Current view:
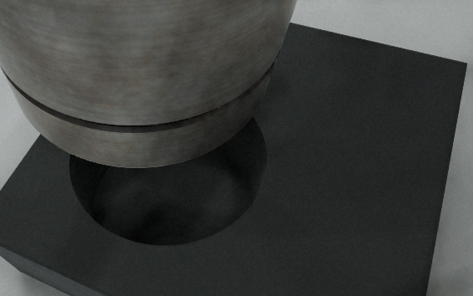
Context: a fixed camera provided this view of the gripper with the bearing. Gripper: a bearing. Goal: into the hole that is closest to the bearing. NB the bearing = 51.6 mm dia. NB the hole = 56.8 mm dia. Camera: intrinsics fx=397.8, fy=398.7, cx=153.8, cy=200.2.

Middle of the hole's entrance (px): [166, 152]
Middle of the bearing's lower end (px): [140, 60]
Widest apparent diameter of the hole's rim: 198 px
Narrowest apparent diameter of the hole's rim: 165 px
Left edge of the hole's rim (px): [69, 165]
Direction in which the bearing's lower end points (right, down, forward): [0.01, 0.44, 0.90]
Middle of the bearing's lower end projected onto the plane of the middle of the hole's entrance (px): [155, 160]
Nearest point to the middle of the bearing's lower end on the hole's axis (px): [156, 50]
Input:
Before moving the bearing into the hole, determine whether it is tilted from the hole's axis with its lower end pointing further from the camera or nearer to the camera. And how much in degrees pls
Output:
Further, 2°
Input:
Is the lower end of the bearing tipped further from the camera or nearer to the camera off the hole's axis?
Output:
Further
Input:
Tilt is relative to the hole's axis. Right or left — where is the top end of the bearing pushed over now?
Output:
It is pushed over to the right.
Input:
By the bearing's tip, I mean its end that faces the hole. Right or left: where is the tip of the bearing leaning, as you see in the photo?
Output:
left
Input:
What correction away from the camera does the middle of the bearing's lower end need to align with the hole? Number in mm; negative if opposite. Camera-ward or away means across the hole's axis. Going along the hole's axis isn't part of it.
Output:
2
